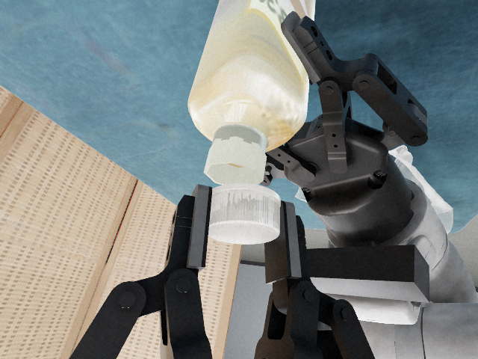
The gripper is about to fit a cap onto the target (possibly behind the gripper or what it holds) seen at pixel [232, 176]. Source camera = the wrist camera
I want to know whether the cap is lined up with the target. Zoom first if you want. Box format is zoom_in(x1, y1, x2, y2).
zoom_in(170, 100, 330, 260)
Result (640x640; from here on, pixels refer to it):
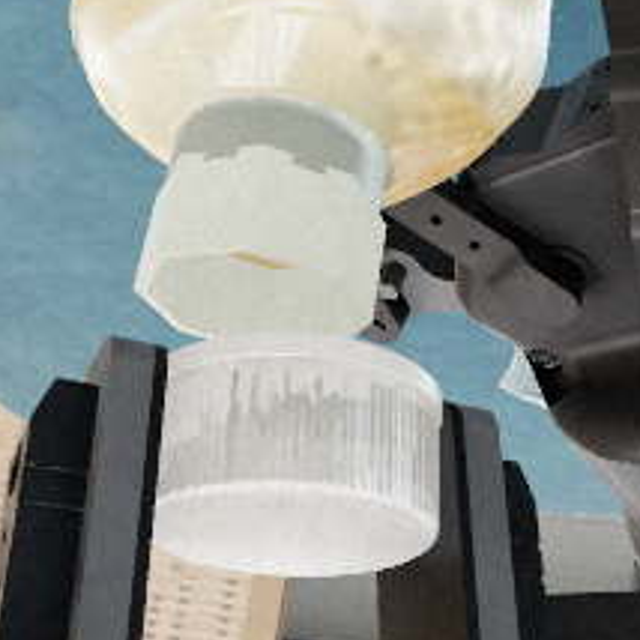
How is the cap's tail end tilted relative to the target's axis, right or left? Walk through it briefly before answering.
Leading end at (291,398)
10 mm back along its center line: (288,474)
If it were straight, that would be at (277,474)
The difference has a component of 10.2 px right
At about 8.32 px/mm, that's 10.2 / 8.32 = 1.2 mm
Its tail end leans asin(1.2 / 10) = 7° that way, so its leading end points left
Final answer: Right
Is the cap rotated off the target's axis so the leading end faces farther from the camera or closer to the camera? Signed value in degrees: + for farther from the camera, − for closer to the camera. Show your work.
If it were straight, the cap would be seen about 69° from end-on
It's seen about 66° from end-on
Its tail end leans 69 - 66 = 3° closer to the camera, so its leading end points farther from the camera
Final answer: 3
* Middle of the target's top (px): (250,305)
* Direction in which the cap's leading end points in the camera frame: [0.05, -0.88, 0.47]
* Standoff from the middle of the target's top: 11.8 mm
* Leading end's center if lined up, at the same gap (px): (232,389)
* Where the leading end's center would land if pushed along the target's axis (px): (306,313)
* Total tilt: 8°
